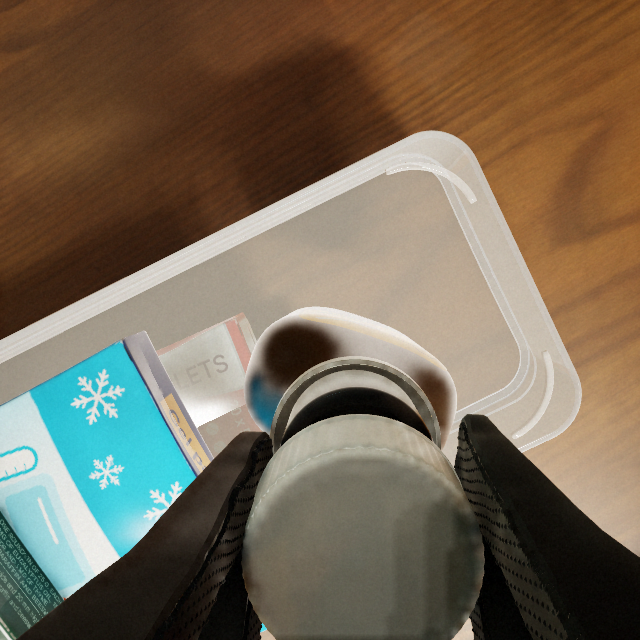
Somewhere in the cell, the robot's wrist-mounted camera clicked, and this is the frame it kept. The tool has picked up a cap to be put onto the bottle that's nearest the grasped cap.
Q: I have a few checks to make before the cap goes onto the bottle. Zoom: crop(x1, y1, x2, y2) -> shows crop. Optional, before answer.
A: crop(120, 250, 510, 640)
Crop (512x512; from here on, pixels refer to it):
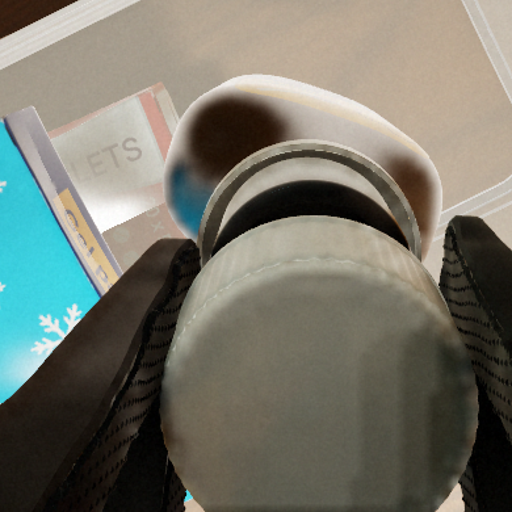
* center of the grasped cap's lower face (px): (314, 350)
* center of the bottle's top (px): (311, 283)
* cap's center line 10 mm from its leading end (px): (317, 395)
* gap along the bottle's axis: 0.72 cm
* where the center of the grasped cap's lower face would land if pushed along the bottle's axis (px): (311, 327)
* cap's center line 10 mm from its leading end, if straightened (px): (317, 391)

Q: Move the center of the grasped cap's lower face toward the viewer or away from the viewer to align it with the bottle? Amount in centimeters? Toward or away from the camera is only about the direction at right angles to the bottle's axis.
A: 0.52 cm toward

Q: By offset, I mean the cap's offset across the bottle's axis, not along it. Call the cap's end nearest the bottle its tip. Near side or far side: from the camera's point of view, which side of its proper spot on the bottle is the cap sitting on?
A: Far side

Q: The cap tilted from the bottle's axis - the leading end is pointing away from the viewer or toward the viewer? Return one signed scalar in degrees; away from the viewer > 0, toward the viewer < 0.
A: -3

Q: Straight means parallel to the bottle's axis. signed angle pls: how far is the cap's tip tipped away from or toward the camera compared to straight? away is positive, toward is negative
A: -3°
